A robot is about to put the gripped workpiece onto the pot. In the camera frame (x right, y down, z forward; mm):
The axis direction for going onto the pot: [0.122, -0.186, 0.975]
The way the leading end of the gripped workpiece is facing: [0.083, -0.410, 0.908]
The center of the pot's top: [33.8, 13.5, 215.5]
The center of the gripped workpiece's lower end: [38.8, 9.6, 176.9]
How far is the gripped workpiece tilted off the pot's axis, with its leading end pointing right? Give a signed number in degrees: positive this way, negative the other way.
-2

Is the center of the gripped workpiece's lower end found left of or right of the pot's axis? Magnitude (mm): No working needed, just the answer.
10 mm right

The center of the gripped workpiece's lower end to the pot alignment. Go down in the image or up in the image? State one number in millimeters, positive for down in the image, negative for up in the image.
11

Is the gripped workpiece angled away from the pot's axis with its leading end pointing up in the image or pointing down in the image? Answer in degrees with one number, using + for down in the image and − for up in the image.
-13
